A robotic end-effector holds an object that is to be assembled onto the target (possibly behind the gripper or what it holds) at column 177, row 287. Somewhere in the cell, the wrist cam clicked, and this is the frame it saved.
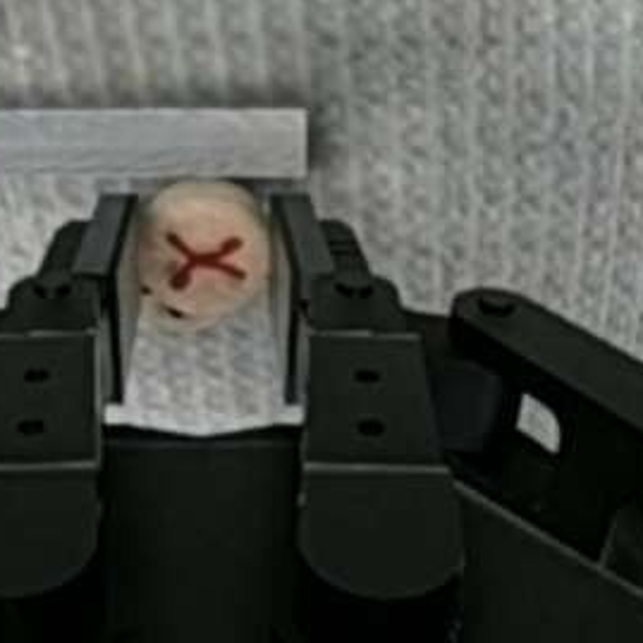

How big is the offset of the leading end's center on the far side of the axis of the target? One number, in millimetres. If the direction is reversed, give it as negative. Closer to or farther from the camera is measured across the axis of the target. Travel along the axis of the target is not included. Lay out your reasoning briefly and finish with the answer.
Leading end at [204, 233], target at [177, 287]
Gap along the axis ≈ 4.7 mm
Pushed straight on, it lands at [207, 220]
Its miss has a component of 71.8 px to the near side
Scale that way ≈ 4.27 px/mm
Offset = 71.8 / 4.27 = 16.8 mm
Final answer: -16.8
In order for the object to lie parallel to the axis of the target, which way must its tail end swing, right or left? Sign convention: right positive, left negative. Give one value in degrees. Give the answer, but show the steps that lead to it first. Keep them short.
Leading end at [204, 233]
10 mm back along its center line: [204, 258]
If it were straight, that would be at [198, 262]
The difference has a component of 5.2 px right
At about 5.67 px/mm, that's 5.2 / 5.67 = 0.9 mm
Its tail end leans asin(0.9 / 10) = 5° that way, so its leading end points left
Final answer: -5
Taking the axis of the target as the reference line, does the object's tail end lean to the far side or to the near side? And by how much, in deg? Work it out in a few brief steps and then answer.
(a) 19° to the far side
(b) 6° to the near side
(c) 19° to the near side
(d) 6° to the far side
If it were straight, the object would be seen about 32° from end-on
It's seen about 26° from end-on
Its tail end leans 32 - 26 = 6° to the near side, so its leading end points to the far side
Final answer: b
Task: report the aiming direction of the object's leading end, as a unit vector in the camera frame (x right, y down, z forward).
[0.01, -0.39, 0.92]
